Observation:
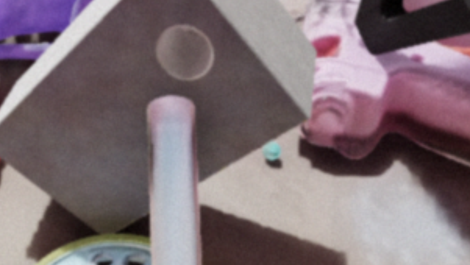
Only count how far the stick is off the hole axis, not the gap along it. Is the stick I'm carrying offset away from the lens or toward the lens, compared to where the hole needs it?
It's offset away from the lens.
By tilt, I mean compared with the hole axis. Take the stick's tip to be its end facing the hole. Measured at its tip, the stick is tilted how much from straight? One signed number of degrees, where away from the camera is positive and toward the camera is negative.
-22°
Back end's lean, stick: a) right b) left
a
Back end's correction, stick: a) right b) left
b
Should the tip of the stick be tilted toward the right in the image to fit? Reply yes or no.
yes
